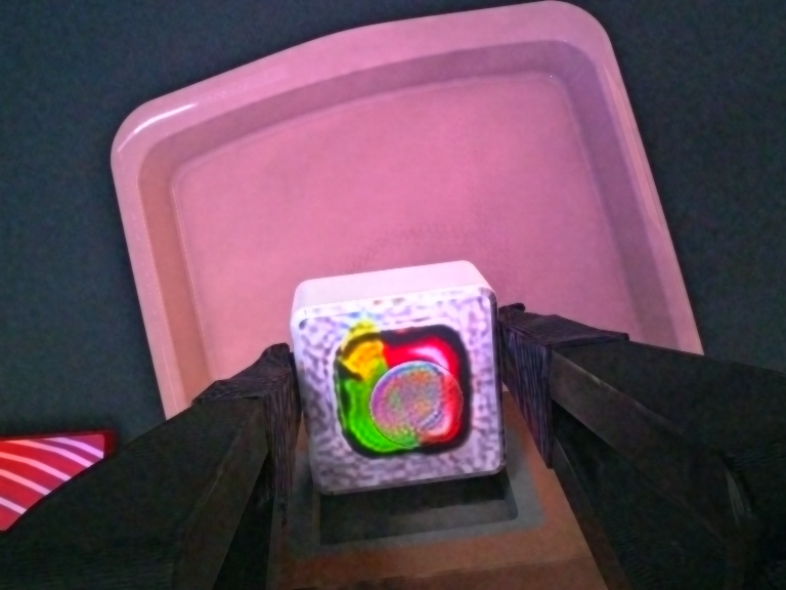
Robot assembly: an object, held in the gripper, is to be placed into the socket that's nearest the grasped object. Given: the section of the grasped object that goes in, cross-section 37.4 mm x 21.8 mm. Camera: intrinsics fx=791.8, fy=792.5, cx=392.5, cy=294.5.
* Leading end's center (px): (407, 463)
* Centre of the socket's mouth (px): (410, 487)
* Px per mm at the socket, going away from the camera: 3.6
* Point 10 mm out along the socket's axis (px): (406, 450)
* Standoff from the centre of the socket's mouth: 3 mm
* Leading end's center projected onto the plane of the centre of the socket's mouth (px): (409, 475)
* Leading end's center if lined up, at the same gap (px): (409, 475)
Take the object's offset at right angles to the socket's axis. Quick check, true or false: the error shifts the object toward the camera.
False
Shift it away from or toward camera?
Toward
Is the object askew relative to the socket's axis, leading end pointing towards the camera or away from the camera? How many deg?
Towards, 15.9°
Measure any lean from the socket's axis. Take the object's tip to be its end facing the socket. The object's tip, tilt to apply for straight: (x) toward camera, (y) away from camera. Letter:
y
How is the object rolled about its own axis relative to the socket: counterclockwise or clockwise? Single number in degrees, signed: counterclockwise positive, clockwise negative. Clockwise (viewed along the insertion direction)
1.5
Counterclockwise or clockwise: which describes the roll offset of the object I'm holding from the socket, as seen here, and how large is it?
Counterclockwise, 1.5°.
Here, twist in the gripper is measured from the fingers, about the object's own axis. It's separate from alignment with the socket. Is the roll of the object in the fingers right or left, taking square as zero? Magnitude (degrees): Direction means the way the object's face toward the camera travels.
Right, 0.1°
